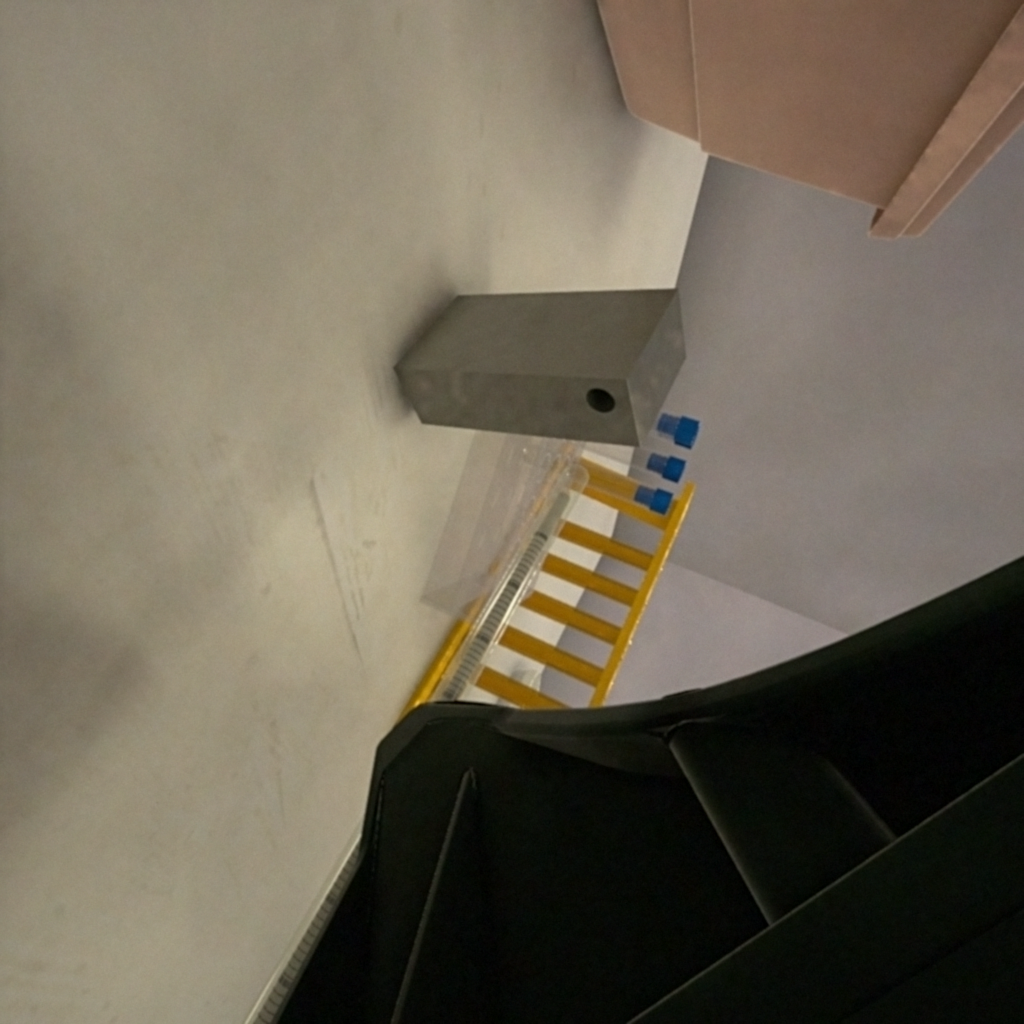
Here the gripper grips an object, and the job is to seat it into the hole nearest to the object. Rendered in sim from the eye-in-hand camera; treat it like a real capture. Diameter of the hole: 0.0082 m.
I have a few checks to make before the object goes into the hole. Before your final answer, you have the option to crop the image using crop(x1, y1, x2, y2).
crop(460, 280, 770, 590)
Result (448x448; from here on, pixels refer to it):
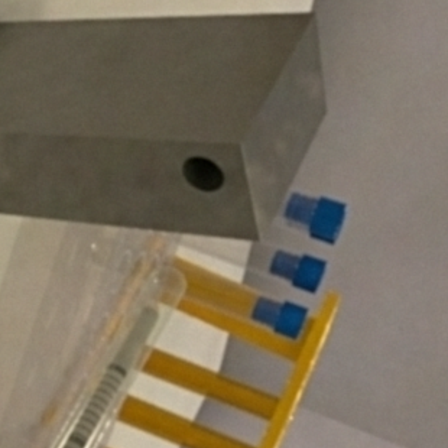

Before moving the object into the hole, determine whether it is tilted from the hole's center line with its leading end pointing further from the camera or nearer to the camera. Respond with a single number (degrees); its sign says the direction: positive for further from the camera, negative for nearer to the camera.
-9

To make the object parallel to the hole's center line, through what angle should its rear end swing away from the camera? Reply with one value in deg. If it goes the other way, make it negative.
-9

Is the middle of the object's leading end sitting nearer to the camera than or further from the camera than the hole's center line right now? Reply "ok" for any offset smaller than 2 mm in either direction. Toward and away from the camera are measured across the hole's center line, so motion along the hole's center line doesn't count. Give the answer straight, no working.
Nearer

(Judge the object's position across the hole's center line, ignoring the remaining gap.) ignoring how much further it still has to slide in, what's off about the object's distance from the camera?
it's too close

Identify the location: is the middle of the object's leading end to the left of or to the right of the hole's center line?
Right

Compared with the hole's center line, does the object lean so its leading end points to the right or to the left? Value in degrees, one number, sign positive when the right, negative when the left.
0
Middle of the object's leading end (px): (173, 272)
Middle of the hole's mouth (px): (203, 174)
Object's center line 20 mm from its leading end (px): (115, 374)
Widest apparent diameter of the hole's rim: 45 px
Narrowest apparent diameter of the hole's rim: 32 px
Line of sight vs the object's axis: 61°
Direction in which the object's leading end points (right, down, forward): [0.48, -0.79, 0.38]
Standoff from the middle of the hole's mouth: 28 mm
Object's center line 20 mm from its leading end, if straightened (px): (120, 367)
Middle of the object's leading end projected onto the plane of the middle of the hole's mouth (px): (235, 161)
